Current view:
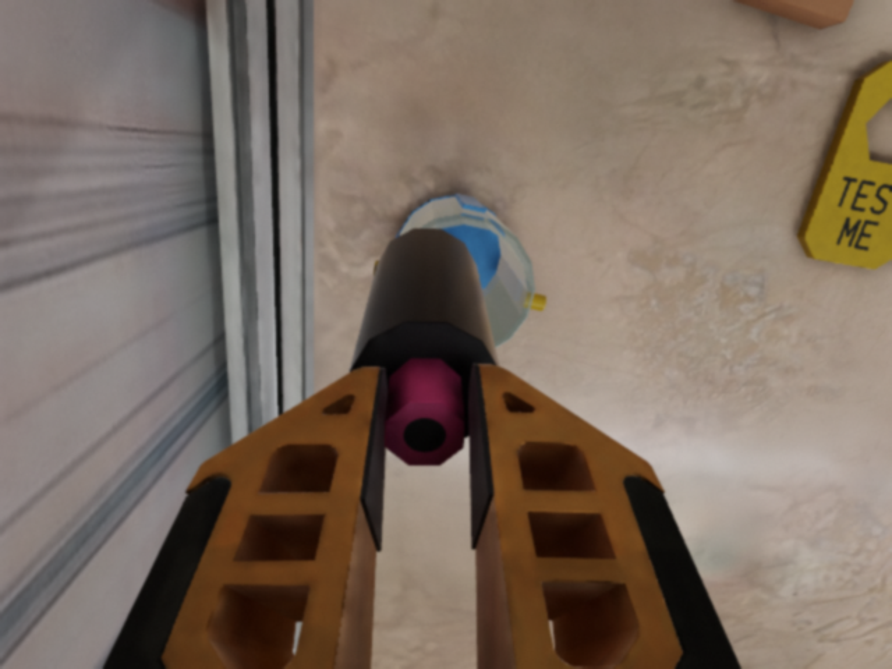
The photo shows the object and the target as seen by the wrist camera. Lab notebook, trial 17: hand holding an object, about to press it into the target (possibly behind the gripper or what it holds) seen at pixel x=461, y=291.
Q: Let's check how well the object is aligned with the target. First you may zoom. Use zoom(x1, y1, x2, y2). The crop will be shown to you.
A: zoom(150, 80, 630, 560)
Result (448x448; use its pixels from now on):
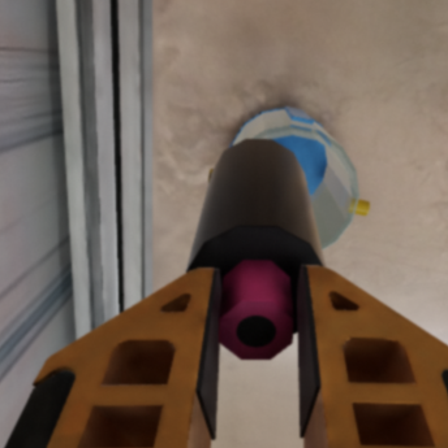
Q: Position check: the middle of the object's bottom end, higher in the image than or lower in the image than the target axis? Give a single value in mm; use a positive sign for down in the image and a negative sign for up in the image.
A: -8
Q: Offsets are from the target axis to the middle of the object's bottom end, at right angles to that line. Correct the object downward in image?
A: Yes
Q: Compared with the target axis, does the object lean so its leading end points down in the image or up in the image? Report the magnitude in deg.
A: Up, 8°
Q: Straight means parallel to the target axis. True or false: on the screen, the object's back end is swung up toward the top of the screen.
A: False
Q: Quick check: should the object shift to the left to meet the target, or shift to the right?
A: It should shift to the right.
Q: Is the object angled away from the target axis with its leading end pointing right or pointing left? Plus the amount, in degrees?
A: 0°
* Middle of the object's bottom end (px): (258, 183)
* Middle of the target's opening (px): (290, 197)
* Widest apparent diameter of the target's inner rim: 122 px
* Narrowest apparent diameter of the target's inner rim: 117 px
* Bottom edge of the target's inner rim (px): (290, 254)
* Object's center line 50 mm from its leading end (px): (257, 251)
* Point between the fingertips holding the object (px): (256, 277)
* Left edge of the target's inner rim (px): (229, 197)
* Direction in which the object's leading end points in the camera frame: [-0.03, -0.45, 0.89]
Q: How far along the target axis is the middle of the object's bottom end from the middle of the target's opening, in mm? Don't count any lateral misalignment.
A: Can't tell exactly when looking along the axis: probably 0 to 18 mm. A look from the side would help.
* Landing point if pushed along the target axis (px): (258, 177)
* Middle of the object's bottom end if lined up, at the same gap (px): (292, 203)
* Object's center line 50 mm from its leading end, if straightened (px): (258, 226)
